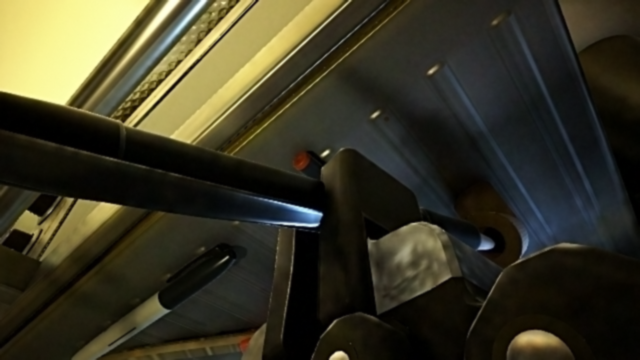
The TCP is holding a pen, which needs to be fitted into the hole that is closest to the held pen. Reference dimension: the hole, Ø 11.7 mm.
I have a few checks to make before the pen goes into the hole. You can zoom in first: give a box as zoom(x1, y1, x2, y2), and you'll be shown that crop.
zoom(440, 220, 540, 320)
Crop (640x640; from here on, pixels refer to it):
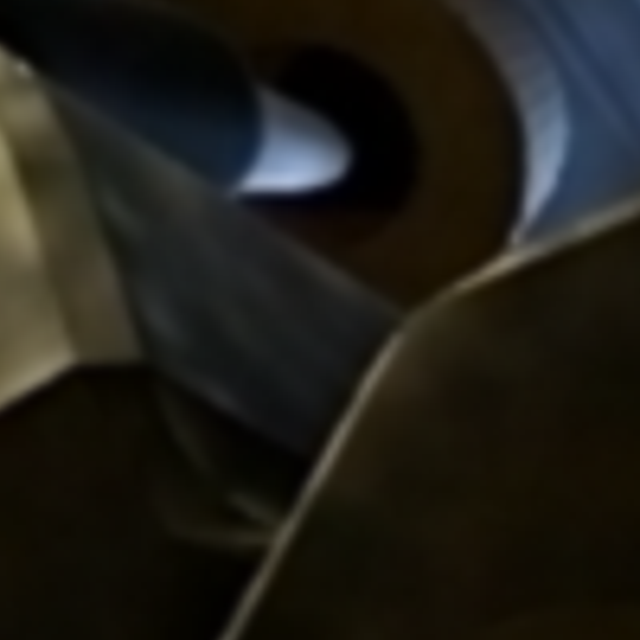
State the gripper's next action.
Swing the pen's tail end 14° right and 8° down in the image, pivoting on its leading end. Move the pen 1.8 mm left. Then guide it straight in.
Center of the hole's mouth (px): x=300, y=147
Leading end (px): x=323, y=154
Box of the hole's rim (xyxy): [188, 41, 416, 254]
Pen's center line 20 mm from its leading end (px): x=156, y=117
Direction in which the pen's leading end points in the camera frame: [0.71, 0.20, 0.67]
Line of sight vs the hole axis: 8°
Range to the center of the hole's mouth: 14.6 cm
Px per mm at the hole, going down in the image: 18.3
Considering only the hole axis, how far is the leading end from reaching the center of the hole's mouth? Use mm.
Unclear from nearly end-on: probably 1 to 17 mm. A look from the side would help.
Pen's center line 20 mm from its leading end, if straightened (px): x=267, y=179
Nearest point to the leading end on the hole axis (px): x=288, y=152
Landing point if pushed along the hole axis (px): x=334, y=149
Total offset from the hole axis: 1.8 mm
